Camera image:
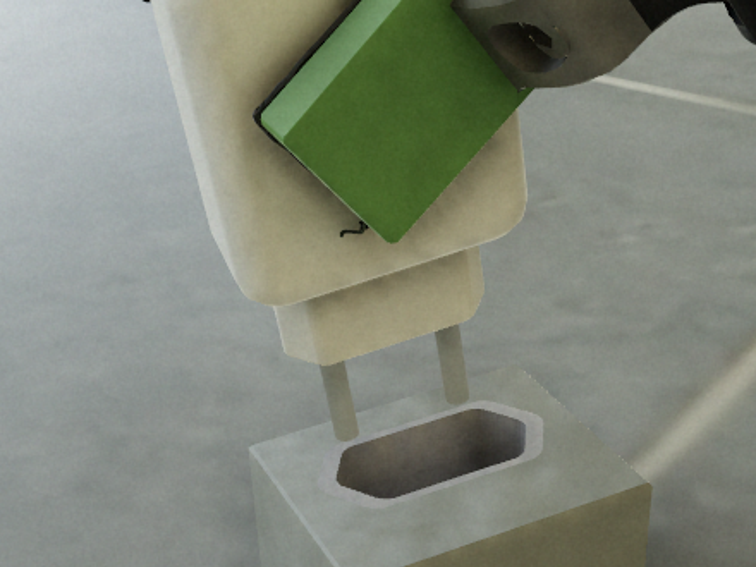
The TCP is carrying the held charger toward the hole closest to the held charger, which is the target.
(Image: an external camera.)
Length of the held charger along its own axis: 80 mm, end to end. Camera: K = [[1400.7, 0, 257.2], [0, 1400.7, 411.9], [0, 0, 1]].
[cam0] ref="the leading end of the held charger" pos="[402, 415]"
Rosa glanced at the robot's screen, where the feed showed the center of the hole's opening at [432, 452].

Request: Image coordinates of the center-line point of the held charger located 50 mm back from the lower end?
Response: [348, 123]
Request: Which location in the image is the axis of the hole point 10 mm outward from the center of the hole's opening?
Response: [431, 401]
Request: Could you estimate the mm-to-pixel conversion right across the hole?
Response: 6.2
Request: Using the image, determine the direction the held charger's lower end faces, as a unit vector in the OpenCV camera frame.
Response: [0.21, 0.79, 0.58]
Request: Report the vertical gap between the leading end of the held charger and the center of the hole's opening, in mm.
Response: 10.6 mm
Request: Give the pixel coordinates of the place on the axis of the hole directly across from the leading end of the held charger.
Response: [431, 398]
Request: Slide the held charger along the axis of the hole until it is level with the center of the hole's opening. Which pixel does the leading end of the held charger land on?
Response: [404, 469]
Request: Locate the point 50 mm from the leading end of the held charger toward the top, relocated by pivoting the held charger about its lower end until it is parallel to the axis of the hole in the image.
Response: [393, 112]
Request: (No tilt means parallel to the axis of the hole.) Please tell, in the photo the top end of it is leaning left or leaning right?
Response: left
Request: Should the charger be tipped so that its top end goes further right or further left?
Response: right
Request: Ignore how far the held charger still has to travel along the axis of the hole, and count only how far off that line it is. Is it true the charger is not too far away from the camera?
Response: Yes
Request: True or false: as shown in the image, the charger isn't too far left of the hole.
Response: False
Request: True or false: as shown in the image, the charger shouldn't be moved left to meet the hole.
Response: True
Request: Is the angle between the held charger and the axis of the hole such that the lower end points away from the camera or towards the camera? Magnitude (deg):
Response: away, 3°
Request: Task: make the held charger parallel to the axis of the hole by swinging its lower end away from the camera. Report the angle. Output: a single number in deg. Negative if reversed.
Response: -3
